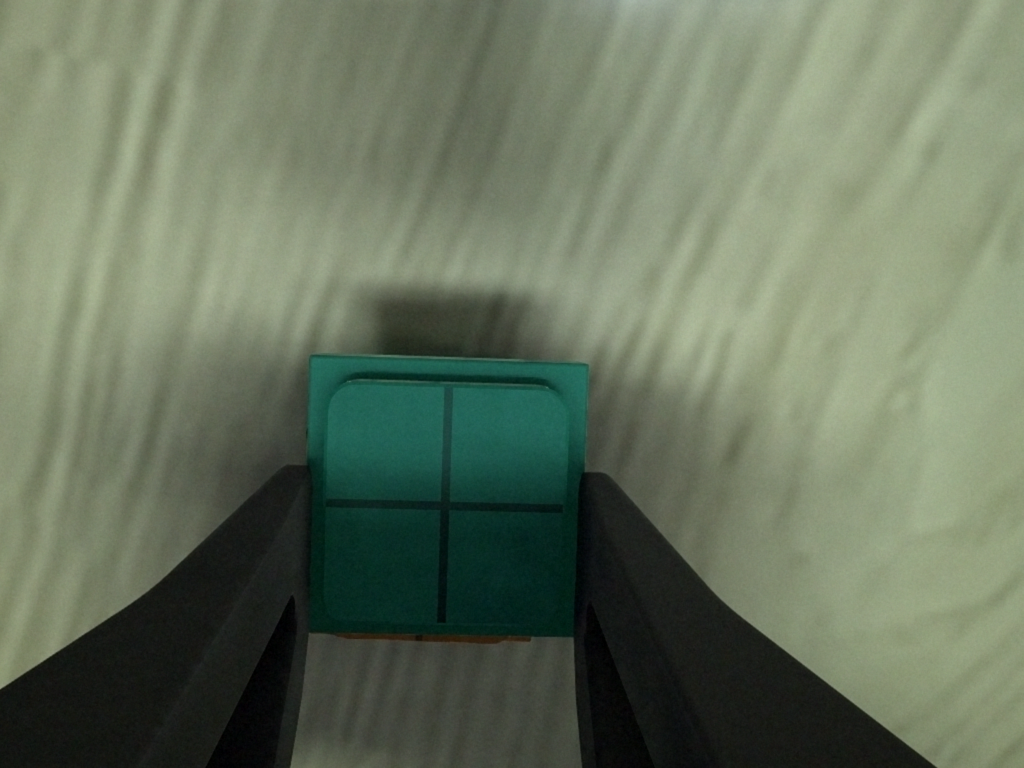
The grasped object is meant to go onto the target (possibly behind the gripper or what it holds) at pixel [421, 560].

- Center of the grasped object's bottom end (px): [446, 486]
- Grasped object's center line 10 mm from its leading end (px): [445, 499]
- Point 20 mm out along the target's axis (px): [410, 653]
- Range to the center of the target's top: 14.0 cm
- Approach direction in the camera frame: [-0.02, -0.38, 0.93]
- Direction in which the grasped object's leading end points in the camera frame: [-0.05, -0.05, 1.00]
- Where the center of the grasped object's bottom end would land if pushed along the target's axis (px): [448, 465]

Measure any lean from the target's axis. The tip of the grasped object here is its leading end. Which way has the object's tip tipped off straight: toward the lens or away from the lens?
Away from the lens, by 19°.

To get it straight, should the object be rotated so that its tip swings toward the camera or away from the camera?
Toward the camera

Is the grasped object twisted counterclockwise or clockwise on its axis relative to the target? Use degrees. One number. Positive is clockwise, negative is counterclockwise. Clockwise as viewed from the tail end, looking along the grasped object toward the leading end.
-1

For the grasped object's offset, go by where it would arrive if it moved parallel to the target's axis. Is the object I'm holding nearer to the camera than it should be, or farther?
It's nearer than it should be.

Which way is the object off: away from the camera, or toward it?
toward
